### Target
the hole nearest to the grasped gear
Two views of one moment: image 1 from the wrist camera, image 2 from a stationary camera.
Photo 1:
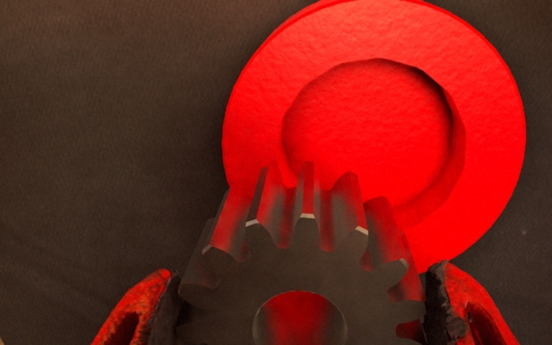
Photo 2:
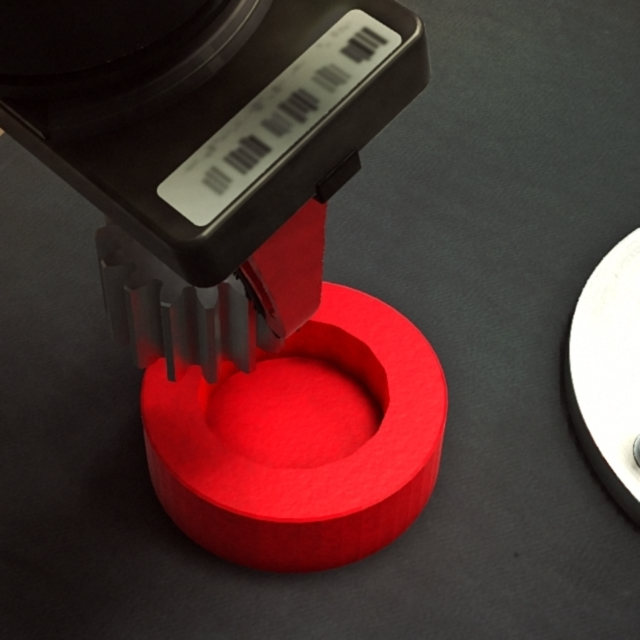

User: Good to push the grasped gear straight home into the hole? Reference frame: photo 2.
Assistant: Not yet. Move the grasped gear 20.4 mm to the right and 2.6 mm toward the viewer. Then slide it straight in.
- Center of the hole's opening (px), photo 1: (369,152)
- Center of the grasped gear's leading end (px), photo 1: (303,256)
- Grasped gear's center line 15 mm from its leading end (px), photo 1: (301,296)
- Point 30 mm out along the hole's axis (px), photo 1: (381,201)
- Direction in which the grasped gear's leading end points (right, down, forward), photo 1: [0.07, -0.35, 0.94]
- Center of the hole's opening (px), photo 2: (294,390)
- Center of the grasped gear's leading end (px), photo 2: (202,309)
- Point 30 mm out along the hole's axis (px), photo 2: (294,306)
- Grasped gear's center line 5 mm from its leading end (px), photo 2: (201,295)
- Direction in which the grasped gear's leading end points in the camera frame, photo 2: [-0.03, 0.65, 0.76]
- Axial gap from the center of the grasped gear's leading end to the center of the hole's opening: 27.0 mm
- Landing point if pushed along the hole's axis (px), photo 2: (207,385)
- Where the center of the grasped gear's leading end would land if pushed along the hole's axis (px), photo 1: (307,204)
